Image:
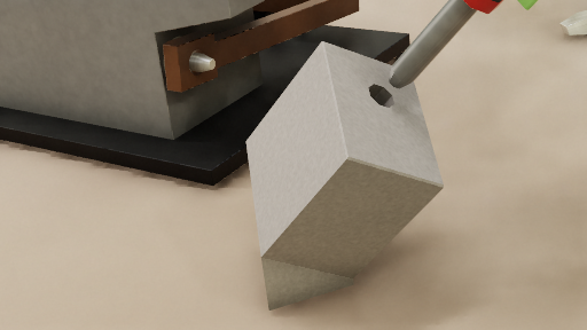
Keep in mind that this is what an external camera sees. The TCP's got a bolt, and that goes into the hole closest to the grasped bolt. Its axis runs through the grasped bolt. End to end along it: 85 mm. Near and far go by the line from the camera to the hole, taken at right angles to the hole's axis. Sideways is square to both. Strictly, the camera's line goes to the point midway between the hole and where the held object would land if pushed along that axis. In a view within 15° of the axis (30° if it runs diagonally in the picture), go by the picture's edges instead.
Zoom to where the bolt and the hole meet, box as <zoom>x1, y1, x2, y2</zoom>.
<zoom>320, 0, 440, 120</zoom>
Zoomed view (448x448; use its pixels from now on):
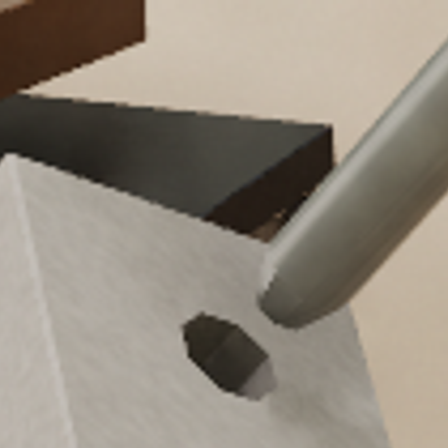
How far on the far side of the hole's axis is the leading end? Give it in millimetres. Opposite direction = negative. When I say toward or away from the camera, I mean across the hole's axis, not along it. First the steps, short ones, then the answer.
Leading end at [278, 308], hole at [229, 356]
Gap along the axis ≈ 5.4 mm
Pushed straight in, it lands at [243, 350]
Its miss has a component of 13.9 px further from the camera
Scale that way ≈ 6.22 px/mm
Offset = 13.9 / 6.22 = 2.2 mm
Answer: 2.2
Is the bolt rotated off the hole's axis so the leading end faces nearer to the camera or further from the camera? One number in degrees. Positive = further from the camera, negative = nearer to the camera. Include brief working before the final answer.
If it were straight, the bolt would be seen about 59° from end-on
It's seen about 56° from end-on
Its rear end leans 59 - 56 = 3° nearer to the camera, so its leading end points further from the camera
Answer: 3
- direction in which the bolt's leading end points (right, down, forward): [-0.49, 0.58, 0.65]
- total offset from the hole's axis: 2.3 mm
